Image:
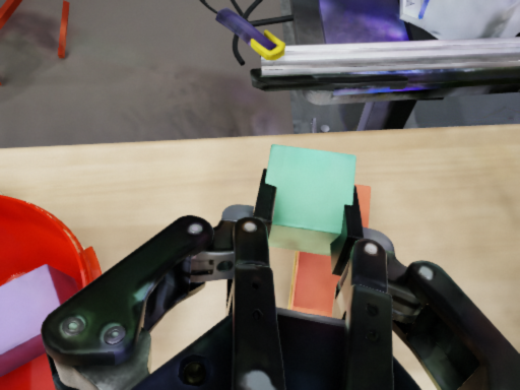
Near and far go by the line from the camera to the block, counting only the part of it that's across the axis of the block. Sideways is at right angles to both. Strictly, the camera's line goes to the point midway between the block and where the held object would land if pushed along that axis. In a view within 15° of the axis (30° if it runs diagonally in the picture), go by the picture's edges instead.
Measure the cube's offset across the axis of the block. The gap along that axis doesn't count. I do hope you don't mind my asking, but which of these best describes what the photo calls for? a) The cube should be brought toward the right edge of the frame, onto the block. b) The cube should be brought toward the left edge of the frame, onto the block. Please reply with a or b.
a
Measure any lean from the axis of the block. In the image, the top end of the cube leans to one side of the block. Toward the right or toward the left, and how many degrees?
Toward the right, 3.2°
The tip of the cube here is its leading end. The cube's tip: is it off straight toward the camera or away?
Away, by 3.5°.
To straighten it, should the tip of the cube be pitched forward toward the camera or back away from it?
The tip should be pitched forward toward the camera.
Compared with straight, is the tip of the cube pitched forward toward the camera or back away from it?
The tip is pitched back away from the camera.
